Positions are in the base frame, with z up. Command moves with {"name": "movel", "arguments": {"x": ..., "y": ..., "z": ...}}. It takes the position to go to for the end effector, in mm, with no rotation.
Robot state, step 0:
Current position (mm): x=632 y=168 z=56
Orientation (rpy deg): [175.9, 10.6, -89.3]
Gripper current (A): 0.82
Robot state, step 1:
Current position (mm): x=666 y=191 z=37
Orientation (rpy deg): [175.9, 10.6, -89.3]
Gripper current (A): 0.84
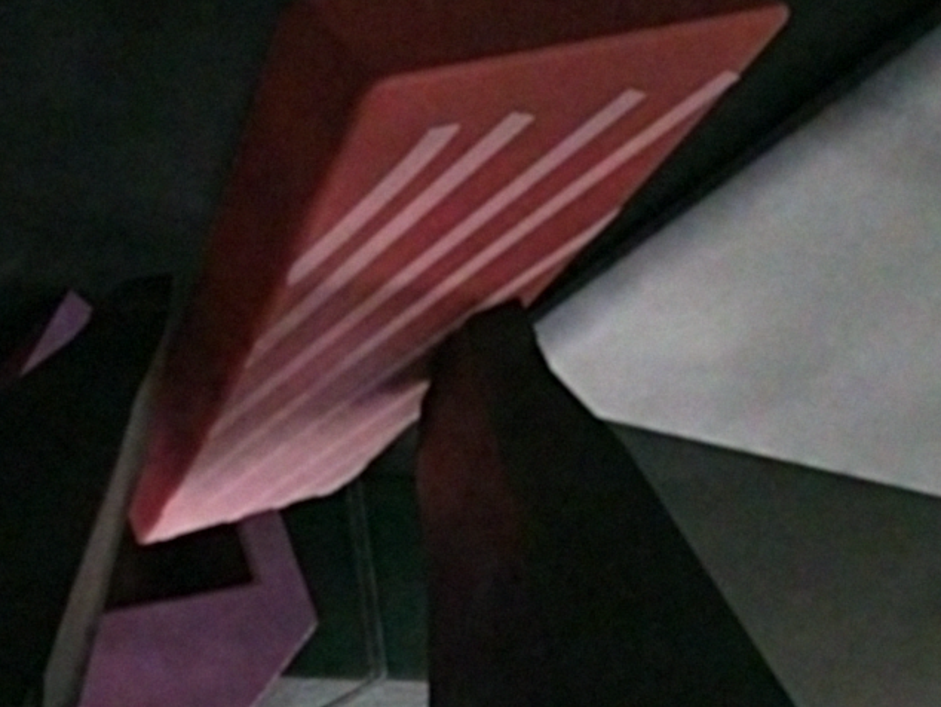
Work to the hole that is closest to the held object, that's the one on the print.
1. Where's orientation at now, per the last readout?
[175.9, 10.6, -89.3]
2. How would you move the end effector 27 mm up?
{"name": "movel", "arguments": {"x": 666, "y": 191, "z": 64}}
